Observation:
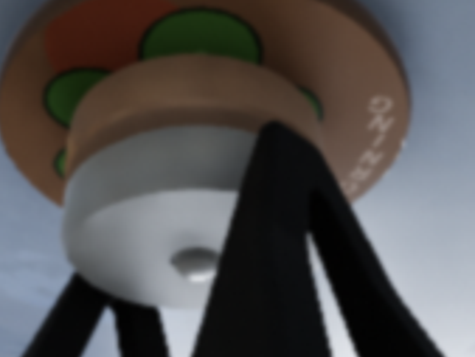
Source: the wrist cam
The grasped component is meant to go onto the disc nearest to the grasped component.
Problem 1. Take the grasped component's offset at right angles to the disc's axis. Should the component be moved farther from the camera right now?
No
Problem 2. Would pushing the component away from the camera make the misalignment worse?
Yes
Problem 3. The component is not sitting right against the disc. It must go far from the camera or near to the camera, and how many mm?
Near to the camera, by 2 mm.
